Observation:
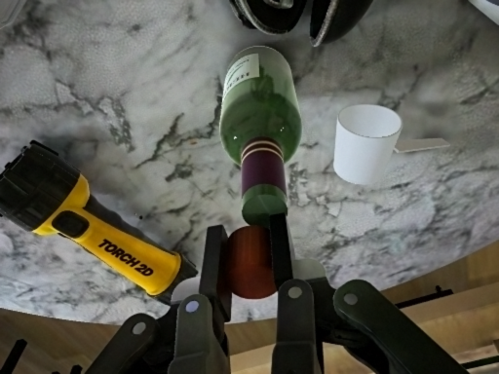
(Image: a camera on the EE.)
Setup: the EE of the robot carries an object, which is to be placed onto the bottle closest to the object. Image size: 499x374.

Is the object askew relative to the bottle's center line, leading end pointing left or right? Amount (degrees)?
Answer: 0°
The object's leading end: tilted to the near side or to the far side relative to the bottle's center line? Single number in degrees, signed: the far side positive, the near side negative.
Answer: -1
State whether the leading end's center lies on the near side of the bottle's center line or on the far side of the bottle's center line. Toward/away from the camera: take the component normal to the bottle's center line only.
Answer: far side
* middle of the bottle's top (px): [264, 212]
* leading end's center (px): [253, 244]
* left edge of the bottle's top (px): [241, 213]
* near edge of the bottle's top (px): [264, 194]
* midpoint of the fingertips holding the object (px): [251, 234]
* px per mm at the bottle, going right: 2.3
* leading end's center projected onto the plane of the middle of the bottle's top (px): [253, 234]
